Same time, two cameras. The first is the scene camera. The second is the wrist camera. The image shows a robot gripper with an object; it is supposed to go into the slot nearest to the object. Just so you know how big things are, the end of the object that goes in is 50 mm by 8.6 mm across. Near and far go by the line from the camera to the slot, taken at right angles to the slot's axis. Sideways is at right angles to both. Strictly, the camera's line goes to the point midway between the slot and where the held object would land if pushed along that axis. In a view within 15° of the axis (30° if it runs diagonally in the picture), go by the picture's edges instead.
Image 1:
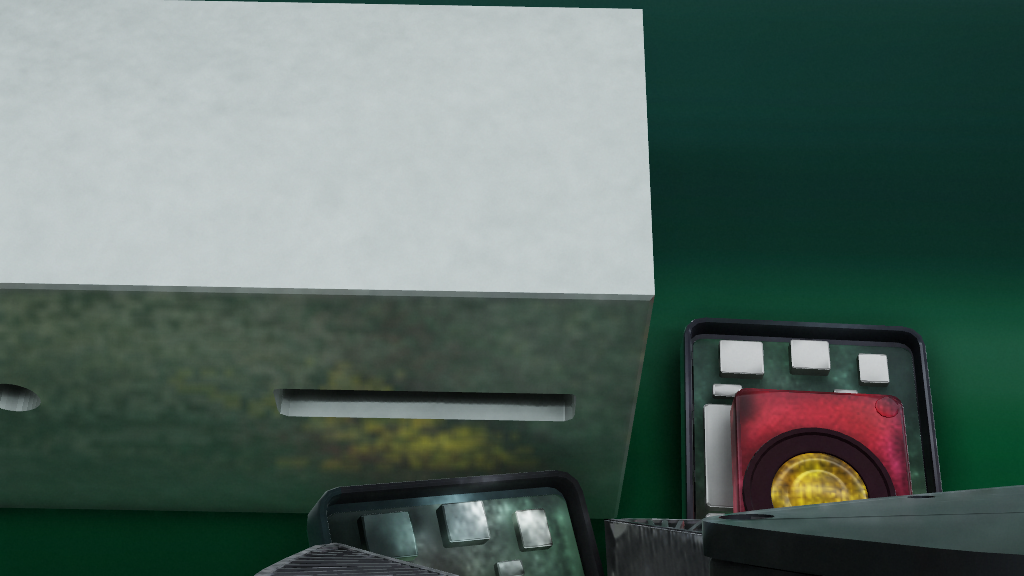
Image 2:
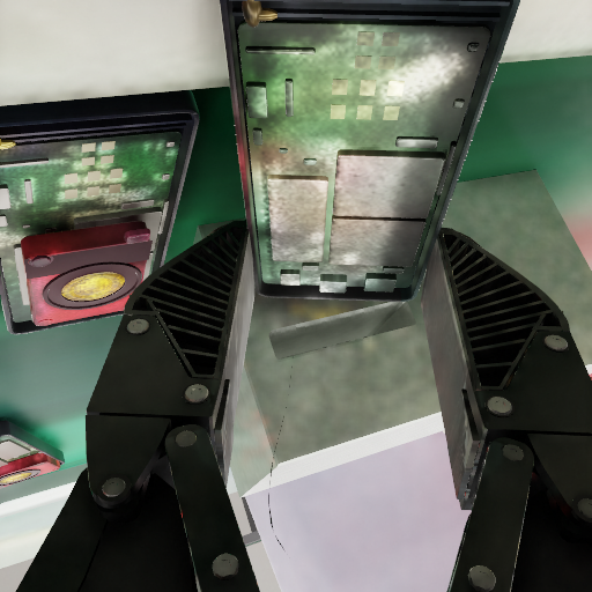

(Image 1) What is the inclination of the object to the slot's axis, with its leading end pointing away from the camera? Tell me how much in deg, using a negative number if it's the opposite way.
-6
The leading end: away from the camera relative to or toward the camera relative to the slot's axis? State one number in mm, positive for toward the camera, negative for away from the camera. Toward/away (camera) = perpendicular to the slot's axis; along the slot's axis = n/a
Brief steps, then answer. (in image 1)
Image 1: leading end at (443, 485), slot at (425, 405)
Image 2: leading end at (335, 288), slot at (344, 327)
Let g be the gap along the axis, d the offset away from image 1's camera, and s the offset to the right in image 1
s ≈ 3.7 mm
In image 1 it looks 13.7 mm out along the axis: 0.88 g + 0.47 d = 13.7
In image 2 it looks -10.1 mm across the axis (right is positive): -0.82 d - 0.57 s = -10.1
Solving: g = 10.4 mm, d = 9.7 mm
Final answer: -9.7
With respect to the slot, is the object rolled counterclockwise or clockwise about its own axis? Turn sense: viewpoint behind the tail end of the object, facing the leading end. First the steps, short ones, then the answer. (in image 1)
Across its leading end, its midline runs from (314, 495) to (561, 476)
Matched to the slot, that would run from (309, 514) to (574, 457)
So it's rolled about 22° clockwise
Final answer: clockwise
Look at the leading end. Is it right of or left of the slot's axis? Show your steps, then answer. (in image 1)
Leading end at (443, 485), slot at (425, 405)
Gap along the axis ≈ 10.3 mm
Pushed straight in, it lands at (445, 432)
Its miss has a component of 21.3 px right
Scale that way ≈ 5.75 px/mm
Offset = 21.3 / 5.75 = 3.7 mm
Final answer: right
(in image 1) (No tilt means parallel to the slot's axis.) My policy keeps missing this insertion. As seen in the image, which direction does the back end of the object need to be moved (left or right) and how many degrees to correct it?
Left, 15 degrees
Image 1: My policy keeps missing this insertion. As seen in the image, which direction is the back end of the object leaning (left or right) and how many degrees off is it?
Right, 15 degrees
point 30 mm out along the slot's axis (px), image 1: (416, 570)
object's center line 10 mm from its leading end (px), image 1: (455, 540)
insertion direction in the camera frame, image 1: [0.02, -0.84, 0.54]
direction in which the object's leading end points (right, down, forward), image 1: [-0.23, -0.88, 0.43]
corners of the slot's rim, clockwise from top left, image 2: (266, 331), (405, 298), (417, 324), (276, 360)
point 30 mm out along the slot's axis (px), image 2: (378, 287)
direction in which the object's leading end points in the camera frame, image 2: [0.01, 0.46, 0.89]
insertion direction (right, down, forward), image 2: [-0.26, 0.42, 0.87]
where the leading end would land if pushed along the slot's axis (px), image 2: (325, 302)
